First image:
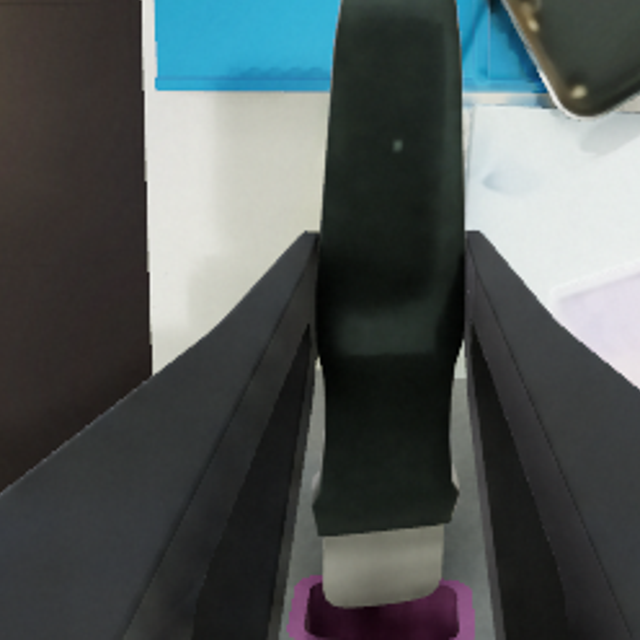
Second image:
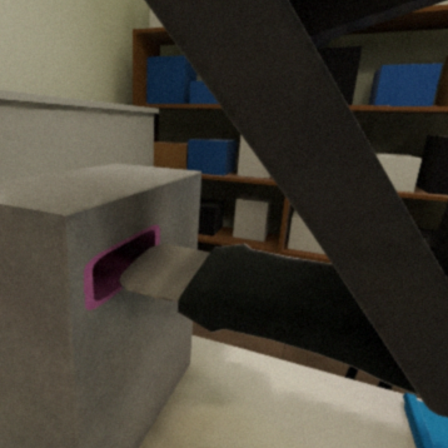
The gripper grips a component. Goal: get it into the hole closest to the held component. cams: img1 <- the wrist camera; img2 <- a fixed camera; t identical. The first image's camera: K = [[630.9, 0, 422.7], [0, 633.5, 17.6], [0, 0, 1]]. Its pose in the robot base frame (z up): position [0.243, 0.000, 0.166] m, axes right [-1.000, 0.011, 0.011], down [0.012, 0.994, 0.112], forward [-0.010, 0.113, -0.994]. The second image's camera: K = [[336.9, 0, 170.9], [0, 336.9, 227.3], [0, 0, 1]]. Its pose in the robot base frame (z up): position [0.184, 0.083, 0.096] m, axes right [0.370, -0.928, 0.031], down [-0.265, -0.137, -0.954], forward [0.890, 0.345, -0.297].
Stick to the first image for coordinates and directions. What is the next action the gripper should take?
Roll the component 8 deg clockwise, as seen from its rear end. Then push it straight in.
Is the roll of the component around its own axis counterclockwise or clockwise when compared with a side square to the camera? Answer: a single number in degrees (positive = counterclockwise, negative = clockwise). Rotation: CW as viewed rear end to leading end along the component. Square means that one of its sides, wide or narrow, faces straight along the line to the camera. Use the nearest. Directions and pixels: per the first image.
6
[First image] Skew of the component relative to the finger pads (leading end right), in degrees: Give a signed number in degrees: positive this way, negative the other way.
-1
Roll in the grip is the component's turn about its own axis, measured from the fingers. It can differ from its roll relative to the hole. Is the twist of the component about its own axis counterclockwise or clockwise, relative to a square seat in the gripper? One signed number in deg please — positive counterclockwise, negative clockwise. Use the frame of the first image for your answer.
6
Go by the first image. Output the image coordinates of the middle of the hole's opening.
(382, 609)
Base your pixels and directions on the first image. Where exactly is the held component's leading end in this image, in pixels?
(382, 603)
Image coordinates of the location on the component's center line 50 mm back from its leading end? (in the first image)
(389, 342)
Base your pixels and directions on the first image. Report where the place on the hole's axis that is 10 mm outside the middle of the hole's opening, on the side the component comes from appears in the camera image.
(384, 560)
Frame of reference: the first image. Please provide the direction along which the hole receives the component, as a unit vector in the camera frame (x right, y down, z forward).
[-0.04, 0.99, 0.11]
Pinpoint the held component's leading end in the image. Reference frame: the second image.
(135, 261)
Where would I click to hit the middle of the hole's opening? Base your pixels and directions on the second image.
(128, 261)
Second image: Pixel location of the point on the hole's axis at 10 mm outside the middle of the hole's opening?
(166, 269)
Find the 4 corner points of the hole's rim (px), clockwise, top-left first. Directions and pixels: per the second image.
(92, 261), (155, 227), (154, 261), (93, 306)
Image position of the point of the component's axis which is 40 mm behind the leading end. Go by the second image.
(314, 301)
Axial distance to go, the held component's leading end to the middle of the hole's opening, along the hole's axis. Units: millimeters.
2 mm
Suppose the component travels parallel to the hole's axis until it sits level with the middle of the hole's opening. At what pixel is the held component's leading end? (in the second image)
(128, 259)
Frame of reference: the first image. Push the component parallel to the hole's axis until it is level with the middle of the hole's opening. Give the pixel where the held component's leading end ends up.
(382, 612)
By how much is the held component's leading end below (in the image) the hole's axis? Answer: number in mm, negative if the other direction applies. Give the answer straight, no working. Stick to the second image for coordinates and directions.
0
